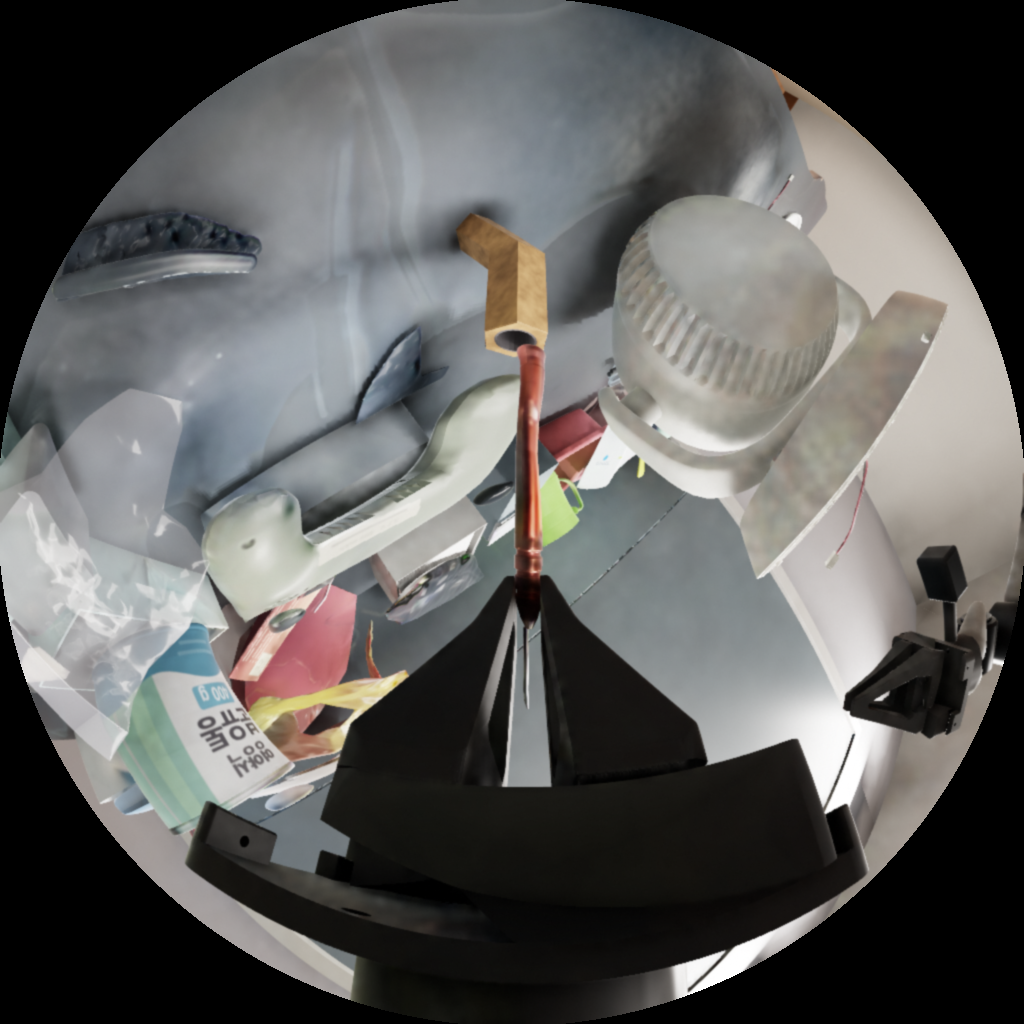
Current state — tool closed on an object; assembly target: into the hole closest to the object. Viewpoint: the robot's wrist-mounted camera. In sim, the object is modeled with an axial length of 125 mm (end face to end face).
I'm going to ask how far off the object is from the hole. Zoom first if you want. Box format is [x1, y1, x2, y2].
[430, 280, 600, 450]
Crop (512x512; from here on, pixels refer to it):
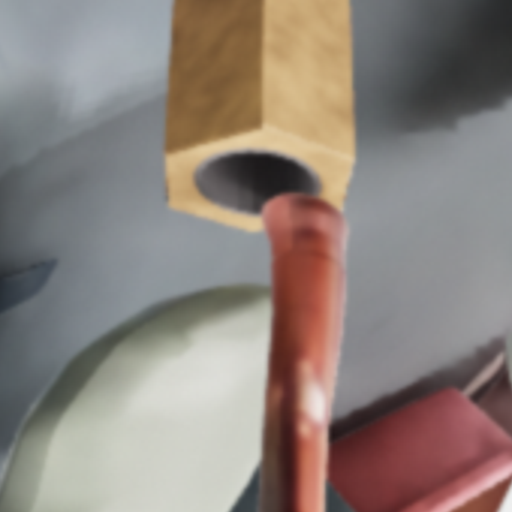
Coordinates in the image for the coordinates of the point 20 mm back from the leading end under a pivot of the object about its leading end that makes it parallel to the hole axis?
(304, 363)
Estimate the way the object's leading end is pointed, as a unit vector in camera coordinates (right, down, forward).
[0.02, -1.00, 0.06]
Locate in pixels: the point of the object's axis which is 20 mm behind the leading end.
(303, 364)
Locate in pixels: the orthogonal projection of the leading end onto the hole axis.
(256, 202)
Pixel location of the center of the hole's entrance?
(257, 184)
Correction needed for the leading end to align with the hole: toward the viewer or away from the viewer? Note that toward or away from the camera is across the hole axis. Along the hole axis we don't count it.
Toward
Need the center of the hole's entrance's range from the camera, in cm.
13.0 cm
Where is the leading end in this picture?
(303, 210)
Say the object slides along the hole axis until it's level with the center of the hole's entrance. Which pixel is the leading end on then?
(303, 192)
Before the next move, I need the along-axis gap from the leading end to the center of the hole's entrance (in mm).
2.6
